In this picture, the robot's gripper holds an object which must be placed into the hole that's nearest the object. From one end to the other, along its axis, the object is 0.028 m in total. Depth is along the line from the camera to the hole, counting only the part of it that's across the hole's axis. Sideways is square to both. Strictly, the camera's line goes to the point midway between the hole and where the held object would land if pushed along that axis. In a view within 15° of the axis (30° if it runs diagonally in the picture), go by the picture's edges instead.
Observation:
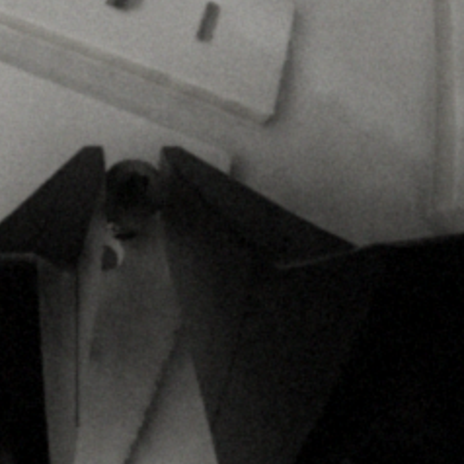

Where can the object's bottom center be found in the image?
[122, 225]
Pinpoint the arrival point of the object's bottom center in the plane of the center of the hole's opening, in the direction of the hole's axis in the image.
[122, 226]
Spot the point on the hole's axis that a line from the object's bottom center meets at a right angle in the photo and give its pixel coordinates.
[105, 252]
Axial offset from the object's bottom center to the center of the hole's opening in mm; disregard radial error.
Hard to tell when looking along the axis: about 0 to 12 mm. A side view would settle it.
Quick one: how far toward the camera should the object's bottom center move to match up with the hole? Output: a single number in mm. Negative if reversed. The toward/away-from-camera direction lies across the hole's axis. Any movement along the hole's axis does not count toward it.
8.1
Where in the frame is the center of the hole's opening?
[104, 253]
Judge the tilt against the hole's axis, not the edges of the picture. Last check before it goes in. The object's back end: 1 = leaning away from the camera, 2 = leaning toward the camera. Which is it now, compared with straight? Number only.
2
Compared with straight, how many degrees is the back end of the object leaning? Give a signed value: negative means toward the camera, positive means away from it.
-2°
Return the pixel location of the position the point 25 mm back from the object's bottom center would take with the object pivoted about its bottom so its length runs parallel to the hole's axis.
[139, 193]
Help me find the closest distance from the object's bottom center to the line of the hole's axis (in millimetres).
8.2 mm
